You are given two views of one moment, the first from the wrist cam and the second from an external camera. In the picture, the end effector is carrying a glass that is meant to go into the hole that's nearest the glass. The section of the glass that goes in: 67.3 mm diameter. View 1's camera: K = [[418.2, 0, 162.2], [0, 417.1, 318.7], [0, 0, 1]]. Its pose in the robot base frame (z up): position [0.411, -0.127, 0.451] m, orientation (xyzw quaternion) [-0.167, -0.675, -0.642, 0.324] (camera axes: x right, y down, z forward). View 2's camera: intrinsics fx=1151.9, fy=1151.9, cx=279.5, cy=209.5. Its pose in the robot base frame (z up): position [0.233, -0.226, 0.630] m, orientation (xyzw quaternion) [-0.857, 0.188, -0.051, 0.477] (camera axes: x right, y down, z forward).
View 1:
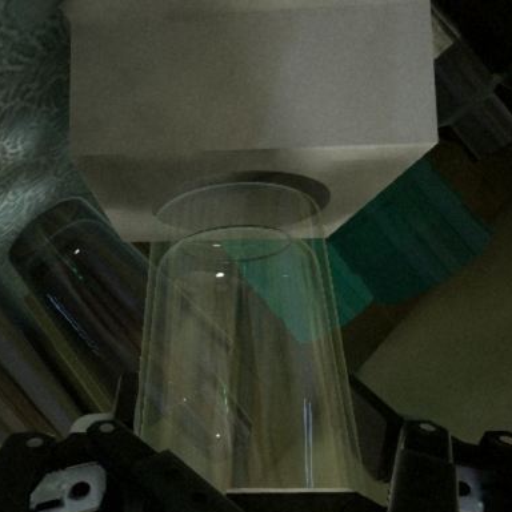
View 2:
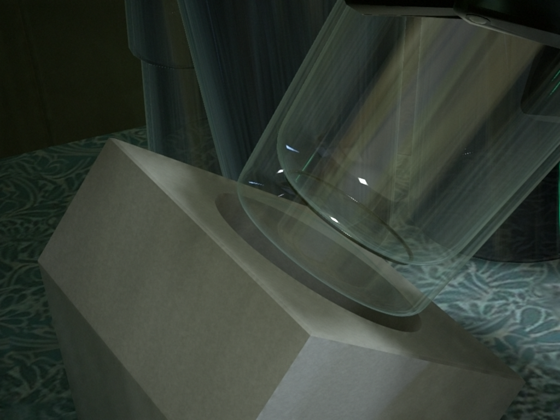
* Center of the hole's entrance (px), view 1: (237, 208)
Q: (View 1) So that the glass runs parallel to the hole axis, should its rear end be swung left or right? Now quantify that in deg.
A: 1° left
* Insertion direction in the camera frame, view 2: [-0.52, 0.83, 0.20]
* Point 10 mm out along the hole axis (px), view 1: (237, 233)
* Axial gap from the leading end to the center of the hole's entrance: 0.3 cm
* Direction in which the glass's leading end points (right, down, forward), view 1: [-0.01, -0.99, 0.15]
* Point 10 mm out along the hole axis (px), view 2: (338, 230)
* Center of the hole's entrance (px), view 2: (319, 260)
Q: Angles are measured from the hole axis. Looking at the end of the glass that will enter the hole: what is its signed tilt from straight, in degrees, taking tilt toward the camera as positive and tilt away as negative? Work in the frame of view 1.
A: -4°
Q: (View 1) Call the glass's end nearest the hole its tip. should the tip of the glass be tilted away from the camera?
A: no
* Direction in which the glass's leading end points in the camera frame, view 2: [-0.55, 0.80, 0.25]
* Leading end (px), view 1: (233, 215)
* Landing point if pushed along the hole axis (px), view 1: (233, 209)
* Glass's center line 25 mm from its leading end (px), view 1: (235, 277)
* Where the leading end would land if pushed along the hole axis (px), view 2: (320, 258)
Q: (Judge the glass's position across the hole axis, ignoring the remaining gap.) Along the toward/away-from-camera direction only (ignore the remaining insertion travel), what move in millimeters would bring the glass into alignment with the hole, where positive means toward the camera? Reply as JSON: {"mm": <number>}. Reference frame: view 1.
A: {"mm": 1}
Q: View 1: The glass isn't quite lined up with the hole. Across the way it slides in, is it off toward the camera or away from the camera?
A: away
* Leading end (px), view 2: (324, 251)
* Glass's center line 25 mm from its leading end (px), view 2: (375, 180)
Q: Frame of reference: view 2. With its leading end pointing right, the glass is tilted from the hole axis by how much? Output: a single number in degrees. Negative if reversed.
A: -3
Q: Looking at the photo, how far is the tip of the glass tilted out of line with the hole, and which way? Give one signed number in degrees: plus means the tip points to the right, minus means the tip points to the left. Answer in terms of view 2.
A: -3°
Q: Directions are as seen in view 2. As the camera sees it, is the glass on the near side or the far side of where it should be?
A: the far side
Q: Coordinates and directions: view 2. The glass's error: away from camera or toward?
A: Away from the camera.
